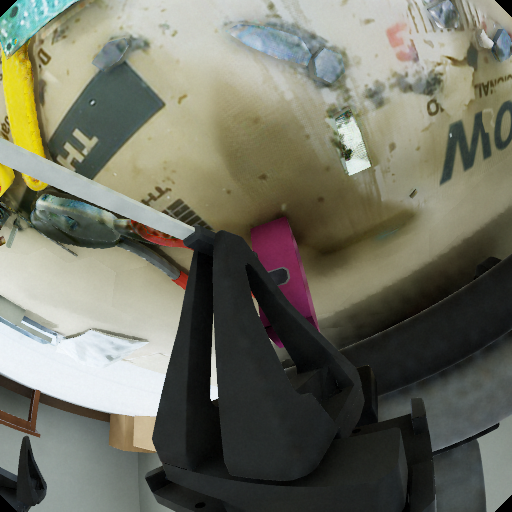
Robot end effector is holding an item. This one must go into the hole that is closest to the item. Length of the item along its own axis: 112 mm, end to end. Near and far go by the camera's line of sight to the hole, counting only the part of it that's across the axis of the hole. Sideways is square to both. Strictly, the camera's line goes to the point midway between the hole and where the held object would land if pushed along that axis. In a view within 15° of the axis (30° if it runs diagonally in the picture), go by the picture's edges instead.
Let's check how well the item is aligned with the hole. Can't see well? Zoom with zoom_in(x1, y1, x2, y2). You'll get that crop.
zoom_in(220, 230, 320, 330)
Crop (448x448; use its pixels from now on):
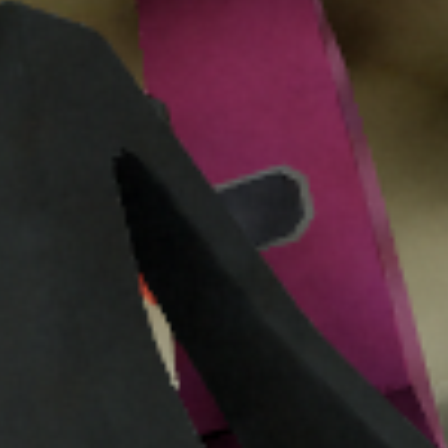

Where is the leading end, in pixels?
(142, 140)

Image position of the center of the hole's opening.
(251, 213)

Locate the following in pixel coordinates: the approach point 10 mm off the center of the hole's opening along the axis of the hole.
(224, 165)

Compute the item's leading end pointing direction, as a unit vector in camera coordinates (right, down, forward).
[0.57, 0.26, 0.78]

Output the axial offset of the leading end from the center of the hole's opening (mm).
22

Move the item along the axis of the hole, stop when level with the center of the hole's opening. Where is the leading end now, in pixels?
(213, 250)

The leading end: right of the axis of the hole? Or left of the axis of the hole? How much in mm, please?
6 mm left

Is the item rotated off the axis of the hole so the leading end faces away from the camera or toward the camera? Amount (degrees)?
11° away

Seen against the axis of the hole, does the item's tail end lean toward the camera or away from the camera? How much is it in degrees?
11° toward

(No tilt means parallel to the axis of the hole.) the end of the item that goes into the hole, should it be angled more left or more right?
left

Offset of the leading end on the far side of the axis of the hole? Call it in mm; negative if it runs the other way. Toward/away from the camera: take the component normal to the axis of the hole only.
-2

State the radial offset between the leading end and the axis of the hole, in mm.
6
